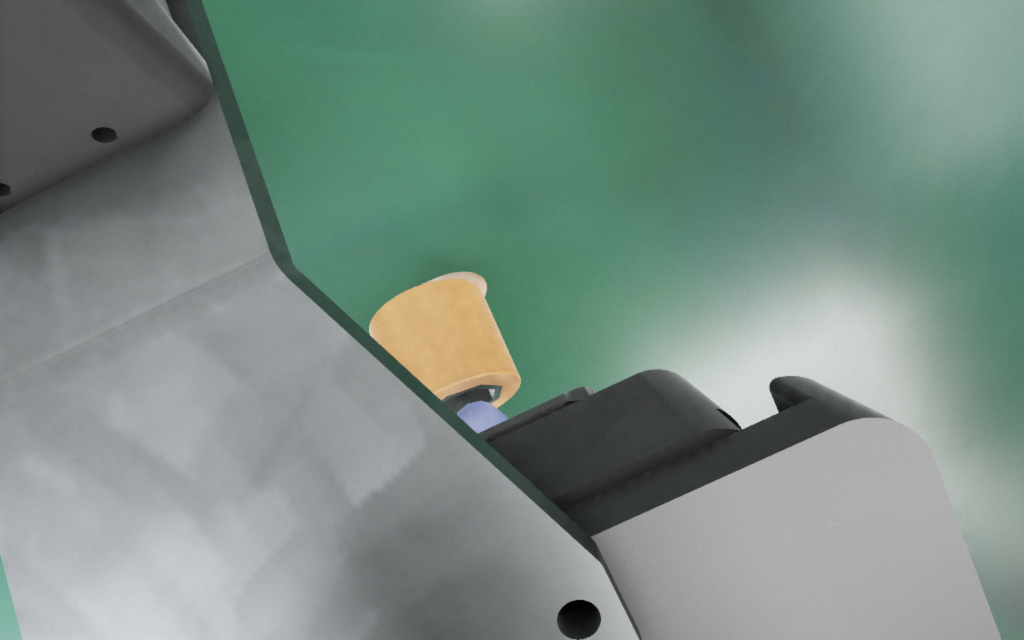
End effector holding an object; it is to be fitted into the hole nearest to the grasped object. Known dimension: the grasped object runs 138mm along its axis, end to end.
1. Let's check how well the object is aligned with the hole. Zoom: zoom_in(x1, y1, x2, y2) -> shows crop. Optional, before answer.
zoom_in(410, 340, 540, 470)
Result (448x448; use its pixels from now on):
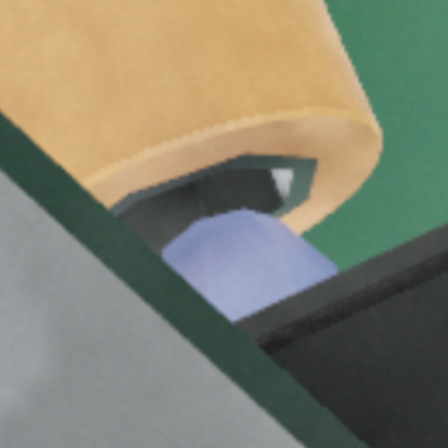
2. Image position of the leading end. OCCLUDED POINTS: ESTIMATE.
x=221, y=246
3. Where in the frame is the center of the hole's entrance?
x=182, y=225
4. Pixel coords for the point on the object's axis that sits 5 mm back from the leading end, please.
x=239, y=299
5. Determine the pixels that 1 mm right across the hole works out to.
12.6
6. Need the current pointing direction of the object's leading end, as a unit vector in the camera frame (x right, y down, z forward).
[-0.31, -0.72, 0.61]
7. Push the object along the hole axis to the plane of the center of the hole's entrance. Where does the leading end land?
x=206, y=208
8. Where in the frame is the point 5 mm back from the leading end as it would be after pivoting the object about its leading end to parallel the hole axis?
x=244, y=304
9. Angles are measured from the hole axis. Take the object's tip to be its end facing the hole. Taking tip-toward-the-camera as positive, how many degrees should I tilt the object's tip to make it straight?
14 degrees
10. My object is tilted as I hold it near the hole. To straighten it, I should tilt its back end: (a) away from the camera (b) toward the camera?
a
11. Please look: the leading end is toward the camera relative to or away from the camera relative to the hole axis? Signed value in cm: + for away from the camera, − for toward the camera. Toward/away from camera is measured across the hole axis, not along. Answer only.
-0.17
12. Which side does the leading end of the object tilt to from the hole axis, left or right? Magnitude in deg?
right, 3 deg
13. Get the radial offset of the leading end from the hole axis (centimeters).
0.28 cm
